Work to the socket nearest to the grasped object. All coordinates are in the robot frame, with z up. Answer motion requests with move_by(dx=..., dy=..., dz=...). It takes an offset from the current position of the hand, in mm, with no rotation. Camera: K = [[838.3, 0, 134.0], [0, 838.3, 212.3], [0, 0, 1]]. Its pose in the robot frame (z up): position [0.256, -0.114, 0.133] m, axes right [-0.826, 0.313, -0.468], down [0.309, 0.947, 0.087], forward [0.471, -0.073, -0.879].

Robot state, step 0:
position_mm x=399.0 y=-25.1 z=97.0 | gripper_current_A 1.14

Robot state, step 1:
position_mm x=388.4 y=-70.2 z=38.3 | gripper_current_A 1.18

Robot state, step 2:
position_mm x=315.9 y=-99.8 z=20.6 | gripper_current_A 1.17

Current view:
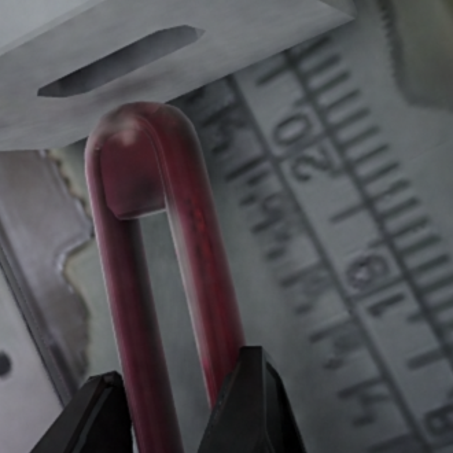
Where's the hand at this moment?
x=315.9 y=-99.8 z=20.6
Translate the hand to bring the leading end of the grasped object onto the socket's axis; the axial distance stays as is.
move_by(dx=-7.4, dy=0.0, dz=14.6)
